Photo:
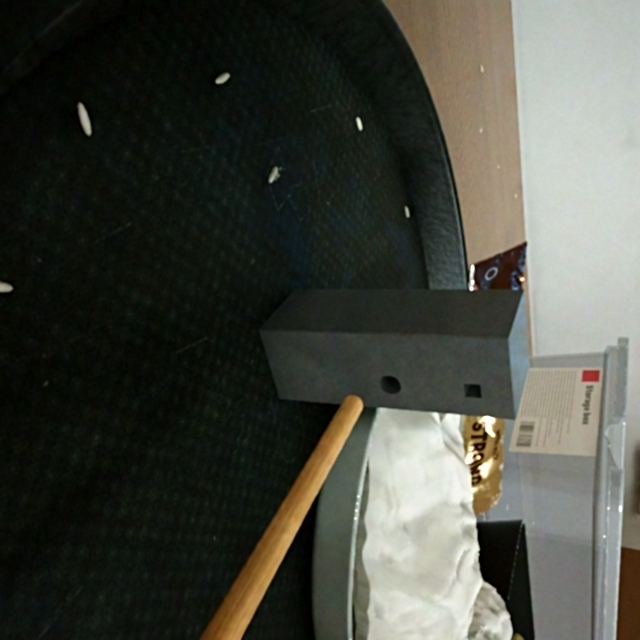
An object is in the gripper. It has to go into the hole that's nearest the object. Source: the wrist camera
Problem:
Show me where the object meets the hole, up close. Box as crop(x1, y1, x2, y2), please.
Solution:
crop(320, 340, 450, 470)
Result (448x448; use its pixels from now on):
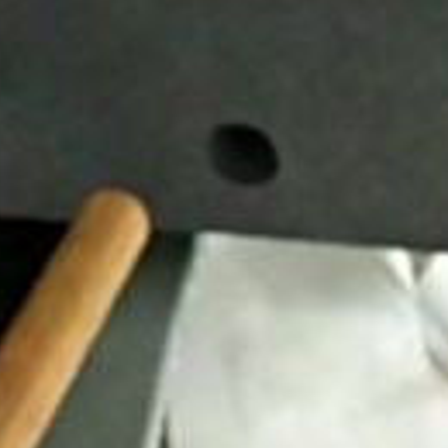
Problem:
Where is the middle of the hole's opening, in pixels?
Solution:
(242, 154)
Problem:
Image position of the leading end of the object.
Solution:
(120, 210)
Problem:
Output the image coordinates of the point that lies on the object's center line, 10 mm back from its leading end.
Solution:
(75, 289)
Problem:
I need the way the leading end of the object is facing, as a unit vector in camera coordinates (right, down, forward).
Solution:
[0.39, -0.51, 0.76]
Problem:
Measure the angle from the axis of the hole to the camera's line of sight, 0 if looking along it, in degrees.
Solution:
41
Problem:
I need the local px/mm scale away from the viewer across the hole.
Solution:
9.1
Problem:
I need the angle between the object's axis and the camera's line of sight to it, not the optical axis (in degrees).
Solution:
45
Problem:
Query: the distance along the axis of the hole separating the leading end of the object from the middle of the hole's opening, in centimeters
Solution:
0.91
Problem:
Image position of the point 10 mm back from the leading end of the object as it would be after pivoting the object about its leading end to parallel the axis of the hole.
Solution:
(74, 288)
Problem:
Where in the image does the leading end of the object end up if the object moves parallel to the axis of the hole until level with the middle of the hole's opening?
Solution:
(158, 145)
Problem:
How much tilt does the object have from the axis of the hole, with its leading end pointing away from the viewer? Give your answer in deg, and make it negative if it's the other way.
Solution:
0
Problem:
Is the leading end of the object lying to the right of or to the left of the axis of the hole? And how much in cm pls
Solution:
0.64 cm left
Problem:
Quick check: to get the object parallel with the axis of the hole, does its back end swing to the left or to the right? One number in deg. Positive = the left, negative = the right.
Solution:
1
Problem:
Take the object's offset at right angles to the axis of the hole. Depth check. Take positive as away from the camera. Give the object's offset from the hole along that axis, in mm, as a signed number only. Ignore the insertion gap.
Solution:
+3.6
